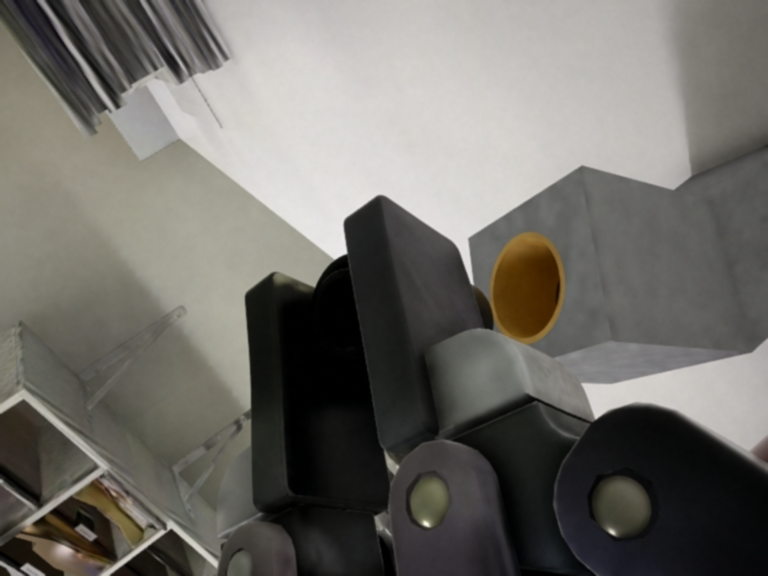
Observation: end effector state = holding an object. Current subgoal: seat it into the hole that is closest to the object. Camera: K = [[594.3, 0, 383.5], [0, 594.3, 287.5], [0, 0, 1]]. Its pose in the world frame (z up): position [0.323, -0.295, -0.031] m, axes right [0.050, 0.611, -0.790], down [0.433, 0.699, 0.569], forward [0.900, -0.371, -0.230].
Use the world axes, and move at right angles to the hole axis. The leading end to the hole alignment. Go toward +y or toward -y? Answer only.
-y

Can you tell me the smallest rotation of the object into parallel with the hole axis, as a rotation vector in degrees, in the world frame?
[9, 15, 15]

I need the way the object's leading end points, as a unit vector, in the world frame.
[0.77, 0.16, -0.62]

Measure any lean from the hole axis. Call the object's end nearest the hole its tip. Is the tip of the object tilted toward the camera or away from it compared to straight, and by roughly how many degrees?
Away from the camera, 23°

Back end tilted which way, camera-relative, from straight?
Toward the camera.

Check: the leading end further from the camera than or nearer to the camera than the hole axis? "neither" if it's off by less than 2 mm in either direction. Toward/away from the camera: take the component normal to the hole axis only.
Nearer

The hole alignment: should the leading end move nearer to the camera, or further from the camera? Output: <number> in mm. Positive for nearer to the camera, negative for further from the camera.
-5.9

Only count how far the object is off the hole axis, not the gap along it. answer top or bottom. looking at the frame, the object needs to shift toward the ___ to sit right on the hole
top

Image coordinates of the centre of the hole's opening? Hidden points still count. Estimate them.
(524, 288)

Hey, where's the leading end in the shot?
(457, 322)

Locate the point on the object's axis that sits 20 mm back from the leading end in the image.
(396, 317)

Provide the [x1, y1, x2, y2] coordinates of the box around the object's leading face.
[423, 280, 494, 365]

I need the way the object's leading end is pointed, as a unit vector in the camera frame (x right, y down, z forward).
[0.62, 0.09, 0.78]

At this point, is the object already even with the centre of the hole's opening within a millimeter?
No

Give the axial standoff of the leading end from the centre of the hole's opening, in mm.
21.2 mm

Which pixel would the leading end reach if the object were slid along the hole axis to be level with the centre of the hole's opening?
(538, 329)
